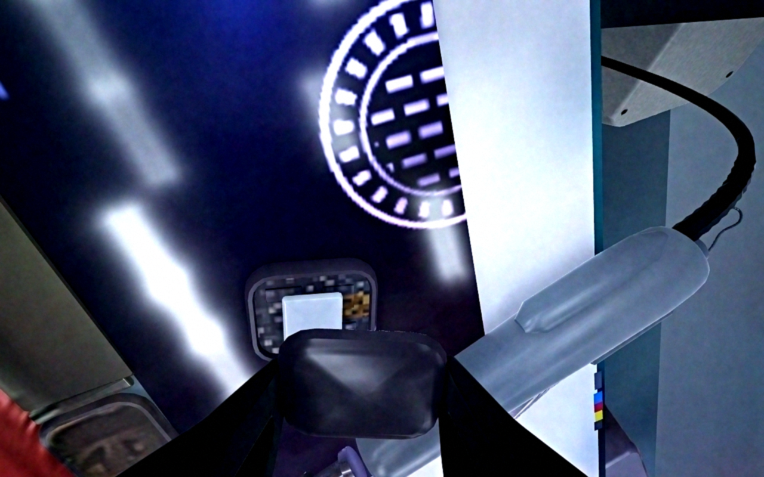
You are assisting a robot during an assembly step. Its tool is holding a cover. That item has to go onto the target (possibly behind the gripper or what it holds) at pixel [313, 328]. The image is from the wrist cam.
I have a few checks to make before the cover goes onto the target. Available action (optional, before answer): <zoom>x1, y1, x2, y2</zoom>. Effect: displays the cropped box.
<zoom>200, 187, 490, 477</zoom>
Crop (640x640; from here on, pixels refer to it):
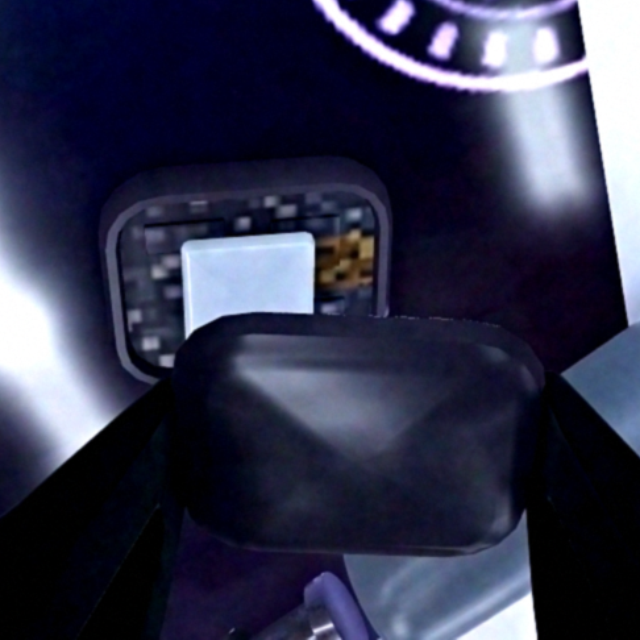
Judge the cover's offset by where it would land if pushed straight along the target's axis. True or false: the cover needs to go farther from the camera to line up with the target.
True
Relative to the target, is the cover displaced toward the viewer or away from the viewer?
Toward the viewer
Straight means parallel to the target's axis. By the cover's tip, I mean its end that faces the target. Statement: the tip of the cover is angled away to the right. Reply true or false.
true
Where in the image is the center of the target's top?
(250, 311)
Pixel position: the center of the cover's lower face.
(357, 432)
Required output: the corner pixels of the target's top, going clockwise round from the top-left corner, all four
(180, 250), (316, 239), (314, 365), (186, 379)
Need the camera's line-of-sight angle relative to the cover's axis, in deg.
46
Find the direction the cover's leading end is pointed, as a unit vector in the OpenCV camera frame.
[0.00, -0.43, 0.90]
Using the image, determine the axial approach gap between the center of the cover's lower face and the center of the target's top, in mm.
35.4
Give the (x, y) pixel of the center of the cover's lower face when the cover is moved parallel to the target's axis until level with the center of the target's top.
(315, 265)
